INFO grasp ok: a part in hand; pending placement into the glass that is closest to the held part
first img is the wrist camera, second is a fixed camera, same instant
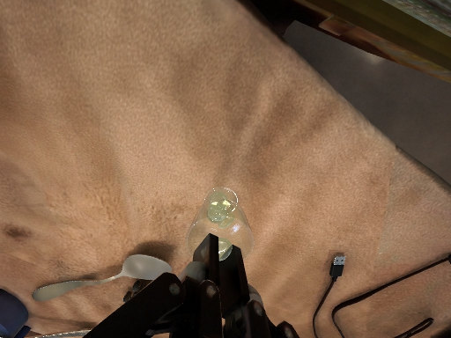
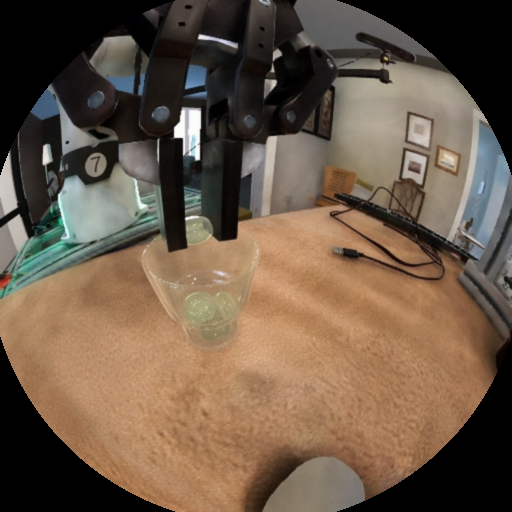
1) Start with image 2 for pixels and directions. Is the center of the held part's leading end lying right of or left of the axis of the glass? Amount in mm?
2.2 mm left
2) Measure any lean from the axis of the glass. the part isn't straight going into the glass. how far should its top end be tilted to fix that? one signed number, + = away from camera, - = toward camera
-4°
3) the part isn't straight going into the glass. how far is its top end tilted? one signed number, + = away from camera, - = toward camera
+4°
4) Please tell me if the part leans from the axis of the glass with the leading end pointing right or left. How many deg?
2° right
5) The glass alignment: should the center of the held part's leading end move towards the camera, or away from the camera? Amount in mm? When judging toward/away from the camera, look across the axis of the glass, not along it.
1.1 mm towards
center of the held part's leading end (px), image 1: (219, 245)
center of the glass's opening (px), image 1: (220, 243)
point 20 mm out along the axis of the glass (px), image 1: (219, 267)
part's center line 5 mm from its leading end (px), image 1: (219, 250)
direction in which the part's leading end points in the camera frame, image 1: [-0.03, -0.33, 0.94]
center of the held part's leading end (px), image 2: (194, 237)
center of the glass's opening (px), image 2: (200, 246)
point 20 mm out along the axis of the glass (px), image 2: (197, 201)
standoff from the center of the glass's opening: 4.1 mm
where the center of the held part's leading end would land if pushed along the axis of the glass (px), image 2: (195, 246)
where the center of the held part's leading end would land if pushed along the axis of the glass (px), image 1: (219, 241)
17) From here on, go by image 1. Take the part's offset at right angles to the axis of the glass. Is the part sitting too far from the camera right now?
No
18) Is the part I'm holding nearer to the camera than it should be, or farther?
It's nearer than it should be.
